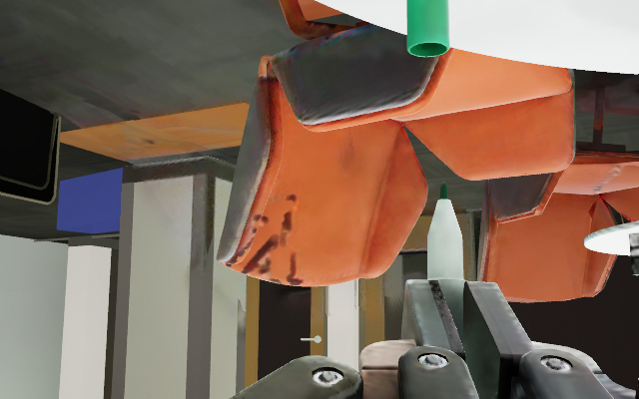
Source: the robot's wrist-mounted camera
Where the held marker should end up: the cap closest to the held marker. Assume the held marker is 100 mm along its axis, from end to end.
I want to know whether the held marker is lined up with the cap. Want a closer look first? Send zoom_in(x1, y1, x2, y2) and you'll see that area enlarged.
zoom_in(319, 0, 639, 320)
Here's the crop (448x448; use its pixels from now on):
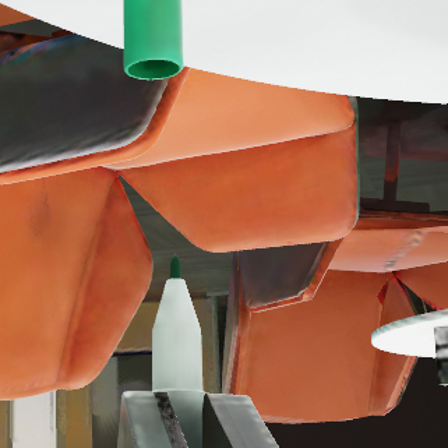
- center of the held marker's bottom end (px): (175, 252)
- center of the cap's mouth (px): (153, 69)
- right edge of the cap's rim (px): (179, 68)
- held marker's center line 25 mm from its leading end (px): (177, 394)
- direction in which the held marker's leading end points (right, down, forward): [0.02, -0.97, 0.24]
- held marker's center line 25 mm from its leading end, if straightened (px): (177, 395)
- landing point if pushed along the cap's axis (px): (171, 69)

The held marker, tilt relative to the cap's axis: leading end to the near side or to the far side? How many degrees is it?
far side, 3.7 degrees

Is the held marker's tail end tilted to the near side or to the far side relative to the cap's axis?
near side

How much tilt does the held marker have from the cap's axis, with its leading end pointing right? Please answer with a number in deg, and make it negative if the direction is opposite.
0.0
